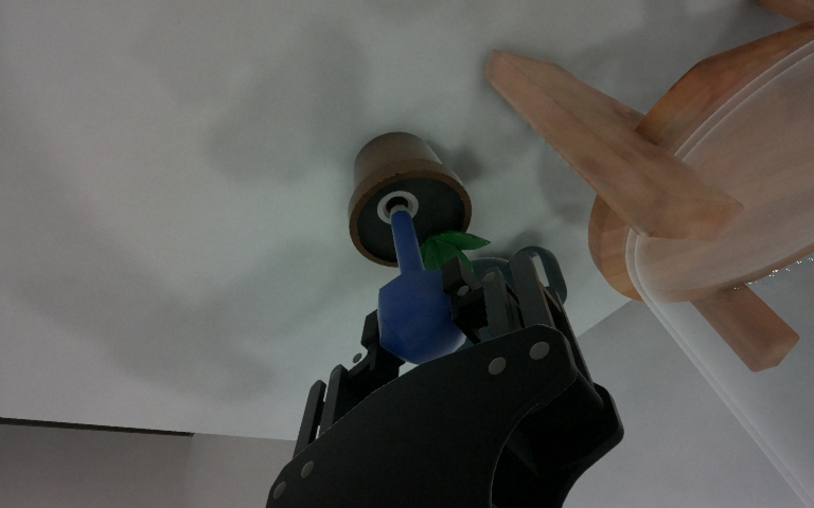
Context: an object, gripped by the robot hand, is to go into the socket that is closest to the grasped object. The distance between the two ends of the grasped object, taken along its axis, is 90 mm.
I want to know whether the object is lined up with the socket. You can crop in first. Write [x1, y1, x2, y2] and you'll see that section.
[340, 170, 450, 280]
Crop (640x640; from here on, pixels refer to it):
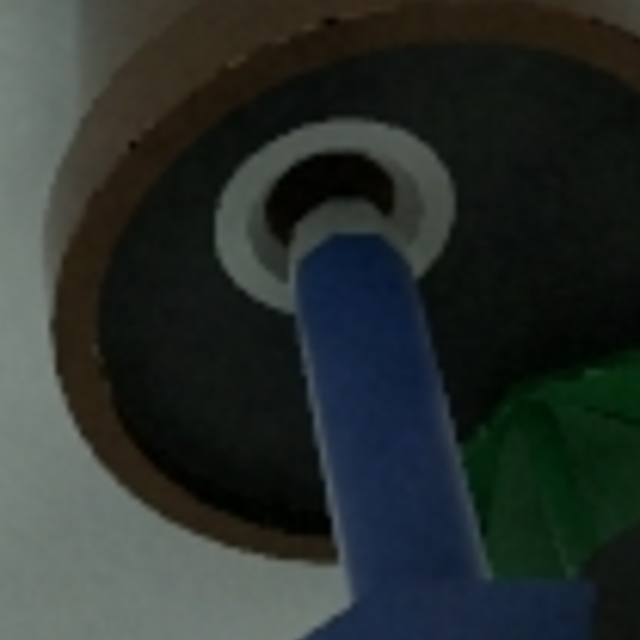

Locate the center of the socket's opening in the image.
[335, 220]

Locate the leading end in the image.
[342, 239]

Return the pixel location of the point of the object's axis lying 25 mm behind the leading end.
[378, 403]

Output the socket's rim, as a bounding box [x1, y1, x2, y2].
[254, 152, 415, 285]

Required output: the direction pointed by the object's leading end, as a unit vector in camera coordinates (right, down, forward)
[-0.13, -0.62, 0.78]

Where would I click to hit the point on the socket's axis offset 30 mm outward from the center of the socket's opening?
[400, 444]

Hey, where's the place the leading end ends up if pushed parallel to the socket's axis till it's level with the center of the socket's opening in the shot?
[336, 218]

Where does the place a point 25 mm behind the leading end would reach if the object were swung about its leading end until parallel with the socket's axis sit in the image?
[397, 426]

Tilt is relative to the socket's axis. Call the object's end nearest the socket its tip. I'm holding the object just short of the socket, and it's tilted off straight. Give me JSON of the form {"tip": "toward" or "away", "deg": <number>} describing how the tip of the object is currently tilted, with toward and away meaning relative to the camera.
{"tip": "away", "deg": 7}

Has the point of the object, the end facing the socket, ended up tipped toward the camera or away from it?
Away from it

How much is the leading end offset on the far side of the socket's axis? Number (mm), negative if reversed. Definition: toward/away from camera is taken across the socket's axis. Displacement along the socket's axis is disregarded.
-0.2
